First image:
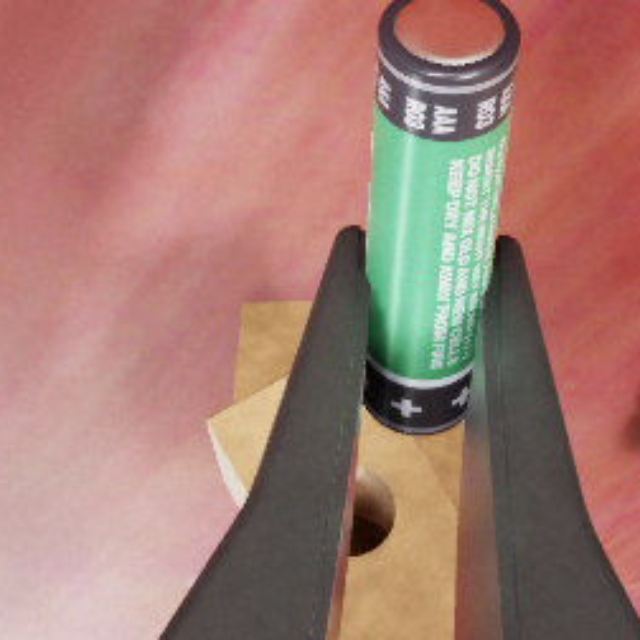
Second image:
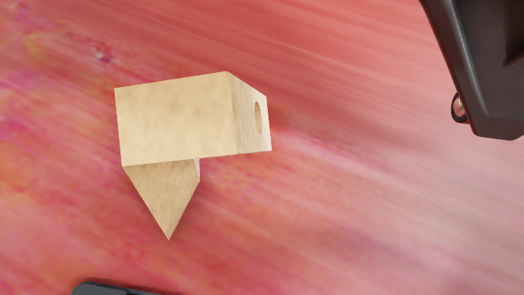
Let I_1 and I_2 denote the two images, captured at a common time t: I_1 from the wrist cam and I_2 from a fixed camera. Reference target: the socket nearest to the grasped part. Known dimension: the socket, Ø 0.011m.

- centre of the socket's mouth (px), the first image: (349, 510)
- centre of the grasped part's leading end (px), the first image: (416, 399)
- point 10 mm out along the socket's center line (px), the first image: (348, 489)
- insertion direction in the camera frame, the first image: [0.02, 0.43, 0.90]
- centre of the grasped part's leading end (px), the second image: (456, 104)
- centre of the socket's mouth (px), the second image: (258, 117)
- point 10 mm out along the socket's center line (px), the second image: (288, 114)
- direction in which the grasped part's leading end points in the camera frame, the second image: [-0.99, -0.10, -0.08]
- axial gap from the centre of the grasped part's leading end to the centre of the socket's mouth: 58 mm
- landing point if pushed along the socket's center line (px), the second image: (255, 128)
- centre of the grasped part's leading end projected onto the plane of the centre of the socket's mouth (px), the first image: (405, 542)

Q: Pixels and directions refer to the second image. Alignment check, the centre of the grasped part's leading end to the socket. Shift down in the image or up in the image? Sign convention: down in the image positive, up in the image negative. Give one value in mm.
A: -3

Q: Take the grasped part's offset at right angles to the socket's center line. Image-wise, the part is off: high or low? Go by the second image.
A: Low

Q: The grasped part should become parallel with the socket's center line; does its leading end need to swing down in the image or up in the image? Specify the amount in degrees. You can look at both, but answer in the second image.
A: down, 13°

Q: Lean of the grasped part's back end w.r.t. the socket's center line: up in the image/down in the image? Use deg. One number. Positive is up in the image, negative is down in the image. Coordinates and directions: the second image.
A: -13

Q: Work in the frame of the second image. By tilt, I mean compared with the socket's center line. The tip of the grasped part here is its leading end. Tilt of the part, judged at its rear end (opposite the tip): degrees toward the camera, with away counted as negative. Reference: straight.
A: -15°

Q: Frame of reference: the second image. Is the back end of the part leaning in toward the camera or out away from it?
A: away

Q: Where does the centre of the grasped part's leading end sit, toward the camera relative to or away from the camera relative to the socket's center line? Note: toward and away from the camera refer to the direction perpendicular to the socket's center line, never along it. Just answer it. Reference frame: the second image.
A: toward

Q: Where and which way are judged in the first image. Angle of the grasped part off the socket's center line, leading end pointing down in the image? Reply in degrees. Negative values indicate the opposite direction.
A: 20

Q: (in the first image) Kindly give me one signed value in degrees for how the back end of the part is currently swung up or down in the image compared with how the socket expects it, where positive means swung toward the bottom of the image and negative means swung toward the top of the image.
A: -20°

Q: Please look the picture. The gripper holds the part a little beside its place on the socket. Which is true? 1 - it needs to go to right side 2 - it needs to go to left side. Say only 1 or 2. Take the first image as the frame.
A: 2

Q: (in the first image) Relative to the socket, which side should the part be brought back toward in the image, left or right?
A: Left
